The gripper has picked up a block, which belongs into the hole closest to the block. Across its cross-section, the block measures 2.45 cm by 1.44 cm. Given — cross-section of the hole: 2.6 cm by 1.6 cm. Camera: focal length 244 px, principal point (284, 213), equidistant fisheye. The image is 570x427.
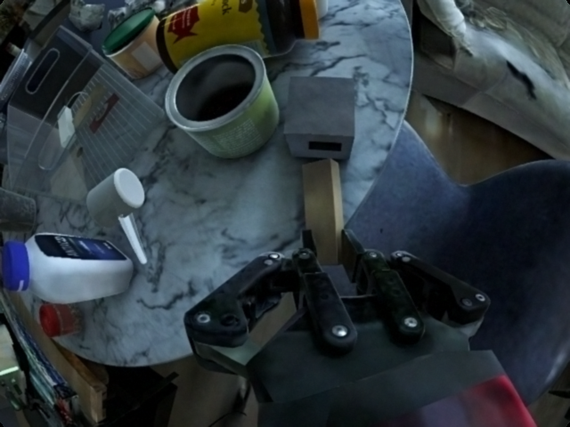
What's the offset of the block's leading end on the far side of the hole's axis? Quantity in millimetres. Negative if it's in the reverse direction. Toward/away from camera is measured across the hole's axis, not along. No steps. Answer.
3
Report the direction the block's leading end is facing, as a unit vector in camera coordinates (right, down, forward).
[-0.04, -0.99, 0.13]
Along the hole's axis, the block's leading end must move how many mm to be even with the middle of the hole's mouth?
14 mm
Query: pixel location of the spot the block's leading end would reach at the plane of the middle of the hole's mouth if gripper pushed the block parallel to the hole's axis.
(321, 147)
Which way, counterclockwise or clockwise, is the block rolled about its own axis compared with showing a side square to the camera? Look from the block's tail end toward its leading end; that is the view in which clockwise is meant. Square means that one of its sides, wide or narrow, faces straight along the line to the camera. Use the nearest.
counterclockwise
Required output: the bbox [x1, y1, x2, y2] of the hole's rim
[306, 141, 342, 151]
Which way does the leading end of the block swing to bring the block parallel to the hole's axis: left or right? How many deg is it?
right, 8 degrees
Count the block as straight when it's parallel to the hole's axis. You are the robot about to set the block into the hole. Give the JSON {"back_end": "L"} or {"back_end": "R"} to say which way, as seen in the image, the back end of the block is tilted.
{"back_end": "R"}
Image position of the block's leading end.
(320, 163)
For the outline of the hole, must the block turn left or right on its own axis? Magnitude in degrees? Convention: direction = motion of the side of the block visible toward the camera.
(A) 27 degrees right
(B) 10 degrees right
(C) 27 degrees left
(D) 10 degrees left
A
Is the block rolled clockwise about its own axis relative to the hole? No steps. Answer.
no
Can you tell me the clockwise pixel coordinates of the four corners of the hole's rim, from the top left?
(306, 141), (342, 143), (340, 151), (308, 149)
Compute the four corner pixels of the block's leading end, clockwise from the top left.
(301, 164), (330, 157), (338, 162), (311, 169)
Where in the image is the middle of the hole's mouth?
(324, 146)
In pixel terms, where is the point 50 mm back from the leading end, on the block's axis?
(324, 229)
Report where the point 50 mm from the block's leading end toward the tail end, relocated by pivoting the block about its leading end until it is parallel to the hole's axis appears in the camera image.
(314, 229)
